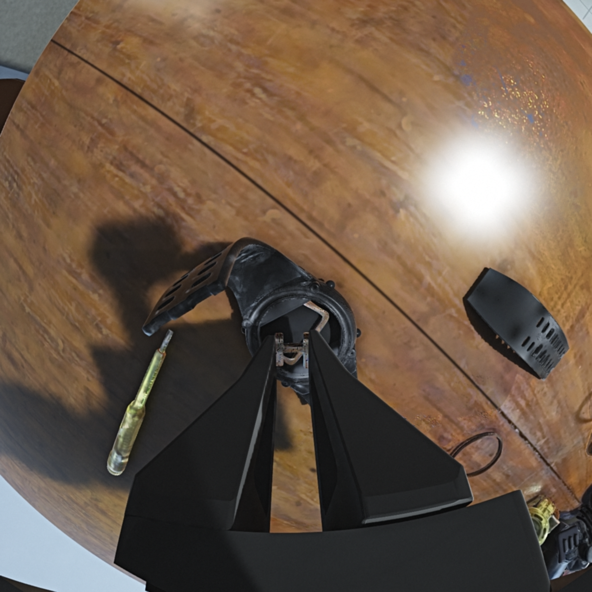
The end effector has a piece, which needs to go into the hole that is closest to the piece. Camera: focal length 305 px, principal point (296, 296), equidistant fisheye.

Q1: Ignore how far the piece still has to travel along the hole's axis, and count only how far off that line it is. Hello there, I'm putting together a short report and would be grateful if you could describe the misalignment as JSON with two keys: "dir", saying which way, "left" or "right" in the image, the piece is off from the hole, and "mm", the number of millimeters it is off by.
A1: {"dir": "left", "mm": 1.6}

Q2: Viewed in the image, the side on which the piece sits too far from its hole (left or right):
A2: Left
